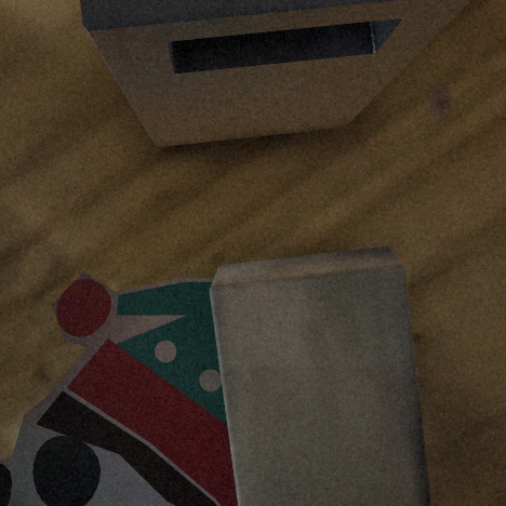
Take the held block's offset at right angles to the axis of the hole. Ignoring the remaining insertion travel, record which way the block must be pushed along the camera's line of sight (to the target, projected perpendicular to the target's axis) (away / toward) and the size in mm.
Toward, 15 mm

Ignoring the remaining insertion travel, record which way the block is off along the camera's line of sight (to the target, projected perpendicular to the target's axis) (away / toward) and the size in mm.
Away, 15 mm

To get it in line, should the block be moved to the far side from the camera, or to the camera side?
To the camera side, 15 mm.

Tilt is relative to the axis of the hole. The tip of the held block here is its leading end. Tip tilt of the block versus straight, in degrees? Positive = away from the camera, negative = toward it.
-9°

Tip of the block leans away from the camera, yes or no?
No

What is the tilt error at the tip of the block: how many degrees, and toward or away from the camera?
9° toward the camera
